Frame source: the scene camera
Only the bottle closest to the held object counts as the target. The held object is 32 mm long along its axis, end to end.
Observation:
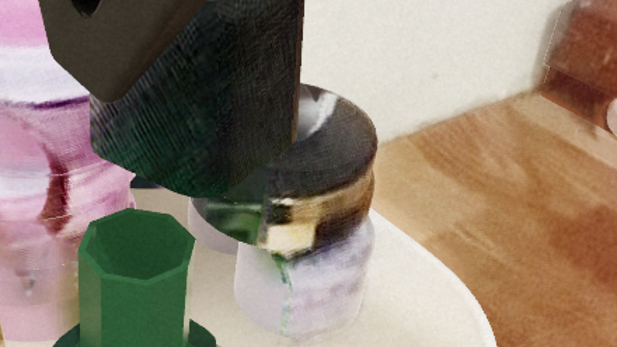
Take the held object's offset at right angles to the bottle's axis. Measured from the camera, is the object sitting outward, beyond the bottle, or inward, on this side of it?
Inward
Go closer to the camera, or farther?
Farther.
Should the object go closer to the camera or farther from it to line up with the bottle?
Farther
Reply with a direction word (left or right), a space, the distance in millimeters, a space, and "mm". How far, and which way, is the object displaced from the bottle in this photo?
right 9.7 mm
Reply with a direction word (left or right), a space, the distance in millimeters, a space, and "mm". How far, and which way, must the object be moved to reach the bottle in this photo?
left 9.7 mm
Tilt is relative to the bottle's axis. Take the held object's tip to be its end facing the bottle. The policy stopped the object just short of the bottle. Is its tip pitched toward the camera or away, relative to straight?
Its tip is pitched toward the camera.
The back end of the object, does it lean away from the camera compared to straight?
Yes
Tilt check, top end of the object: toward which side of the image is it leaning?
Left
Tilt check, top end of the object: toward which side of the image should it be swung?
Right
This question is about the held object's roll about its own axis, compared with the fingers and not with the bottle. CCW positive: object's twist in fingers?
+3.5°
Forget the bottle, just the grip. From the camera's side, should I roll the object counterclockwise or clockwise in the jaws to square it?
clockwise
